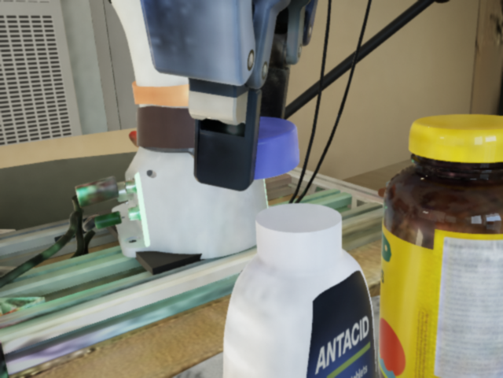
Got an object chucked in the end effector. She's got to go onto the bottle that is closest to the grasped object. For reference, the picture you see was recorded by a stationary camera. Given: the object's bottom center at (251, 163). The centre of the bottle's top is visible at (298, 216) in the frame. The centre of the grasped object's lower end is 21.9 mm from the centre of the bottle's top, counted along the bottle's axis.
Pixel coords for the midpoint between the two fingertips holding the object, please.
(240, 166)
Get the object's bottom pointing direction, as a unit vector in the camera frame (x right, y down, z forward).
[0.06, 0.92, 0.39]
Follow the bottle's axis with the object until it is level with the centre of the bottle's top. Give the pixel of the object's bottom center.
(253, 213)
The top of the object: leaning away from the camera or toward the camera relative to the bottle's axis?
toward
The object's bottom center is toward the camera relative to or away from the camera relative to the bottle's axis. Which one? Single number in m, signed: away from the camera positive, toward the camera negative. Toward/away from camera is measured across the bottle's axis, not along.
0.0061
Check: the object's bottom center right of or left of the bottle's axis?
left
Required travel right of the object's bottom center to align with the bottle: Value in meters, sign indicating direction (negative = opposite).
0.0185
